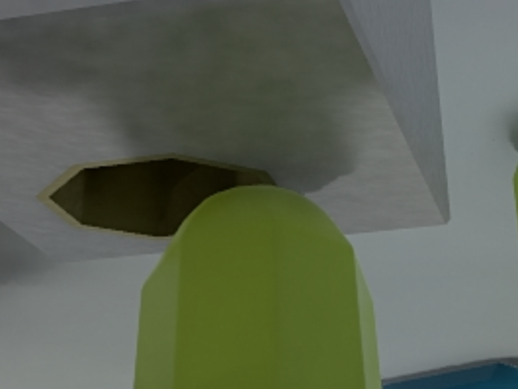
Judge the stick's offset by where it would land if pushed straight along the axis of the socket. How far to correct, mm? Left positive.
8.6 mm
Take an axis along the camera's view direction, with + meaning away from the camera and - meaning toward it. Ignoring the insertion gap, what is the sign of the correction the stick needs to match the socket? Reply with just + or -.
+
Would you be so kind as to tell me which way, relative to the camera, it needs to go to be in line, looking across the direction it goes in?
Away from the camera
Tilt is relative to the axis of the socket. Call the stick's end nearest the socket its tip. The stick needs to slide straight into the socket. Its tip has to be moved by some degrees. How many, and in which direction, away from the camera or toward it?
22.1 degrees, toward the camera.
